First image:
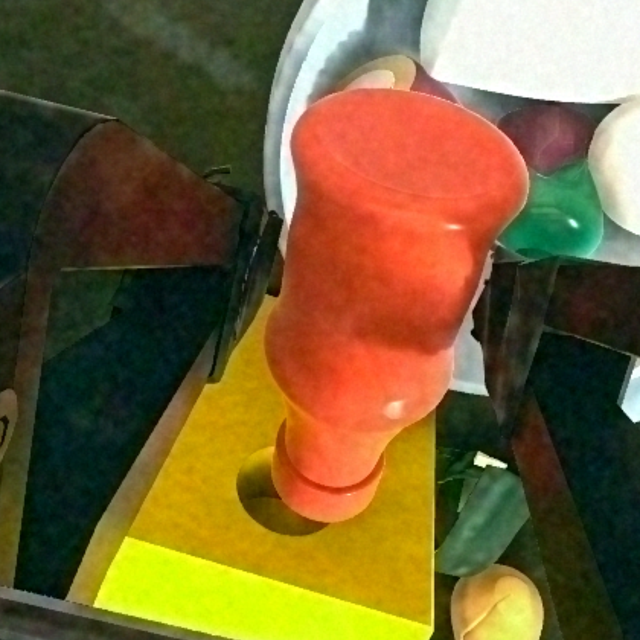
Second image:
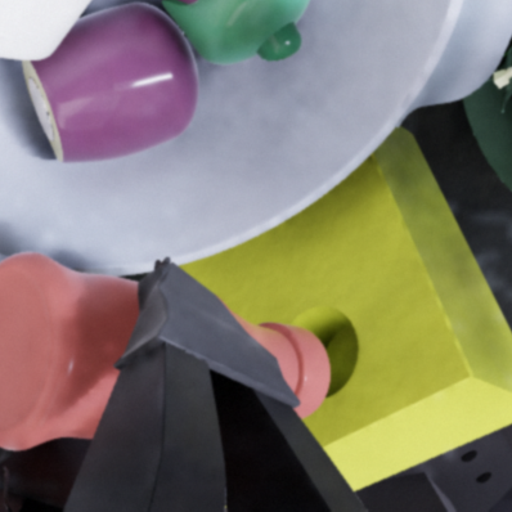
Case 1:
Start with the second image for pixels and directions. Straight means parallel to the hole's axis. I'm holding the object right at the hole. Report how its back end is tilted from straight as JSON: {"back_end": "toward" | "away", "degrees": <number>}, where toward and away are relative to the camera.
{"back_end": "toward", "degrees": 2}
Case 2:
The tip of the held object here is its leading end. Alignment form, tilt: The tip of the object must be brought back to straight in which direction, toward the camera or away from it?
The tip must be brought back 2° toward the camera.
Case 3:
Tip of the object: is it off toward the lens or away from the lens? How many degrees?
Away from the lens, 2°
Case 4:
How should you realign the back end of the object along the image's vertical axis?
Tilt it up
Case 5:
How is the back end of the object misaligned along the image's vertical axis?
Tilted down
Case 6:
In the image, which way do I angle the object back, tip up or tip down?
Tip down
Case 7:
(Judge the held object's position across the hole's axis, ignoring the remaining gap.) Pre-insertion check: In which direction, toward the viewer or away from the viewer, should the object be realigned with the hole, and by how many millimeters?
Away from the viewer, 11 mm
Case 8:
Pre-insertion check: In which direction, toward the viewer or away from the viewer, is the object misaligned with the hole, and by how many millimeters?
Toward the viewer, 11 mm
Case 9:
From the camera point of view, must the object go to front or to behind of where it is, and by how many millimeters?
To behind, 11 mm
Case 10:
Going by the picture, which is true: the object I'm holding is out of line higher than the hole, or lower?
lower
